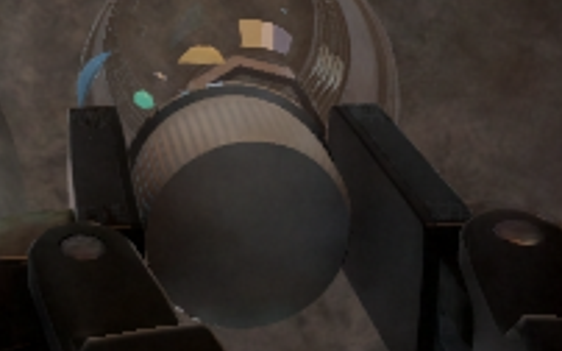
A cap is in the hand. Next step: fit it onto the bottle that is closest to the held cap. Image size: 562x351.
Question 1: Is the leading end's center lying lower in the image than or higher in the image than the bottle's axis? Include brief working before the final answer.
Leading end at (225, 182), bottle at (251, 139)
Gap along the axis ≈ 24.5 mm
Pushed straight on, it lands at (219, 145)
Its miss has a component of 6.6 px toward the bottom of the picture
Scale that way ≈ 6.11 px/mm
Offset = 6.6 / 6.11 = 1.1 mm
=> lower
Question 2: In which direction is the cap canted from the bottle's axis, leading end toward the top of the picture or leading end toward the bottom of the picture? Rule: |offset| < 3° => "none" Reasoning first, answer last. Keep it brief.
Leading end at (225, 182)
10 mm back along its center line: (239, 215)
If it were straight, that would be at (228, 200)
The difference has a component of 15.7 px toward the bottom of the picture
At about 7.44 px/mm, that's 15.7 / 7.44 = 2.1 mm
Its back end leans asin(2.1 / 10) = 12° that way, so its leading end points toward the top of the picture
=> up
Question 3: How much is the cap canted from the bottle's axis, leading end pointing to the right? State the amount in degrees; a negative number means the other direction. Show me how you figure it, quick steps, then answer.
Leading end at (225, 182)
10 mm back along its center line: (239, 215)
If it were straight, that would be at (228, 200)
The difference has a component of 10.6 px to the right
At about 7.54 px/mm, that's 10.6 / 7.54 = 1.4 mm
Its back end leans asin(1.4 / 10) = 8° that way, so its leading end points to the left
=> -8
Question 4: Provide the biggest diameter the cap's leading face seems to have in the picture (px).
215
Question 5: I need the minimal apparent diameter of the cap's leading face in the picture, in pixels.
195
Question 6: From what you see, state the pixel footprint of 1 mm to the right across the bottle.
6.2
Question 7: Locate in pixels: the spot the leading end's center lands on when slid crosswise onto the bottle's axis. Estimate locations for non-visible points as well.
(261, 175)
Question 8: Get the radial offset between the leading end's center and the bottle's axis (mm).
5.2
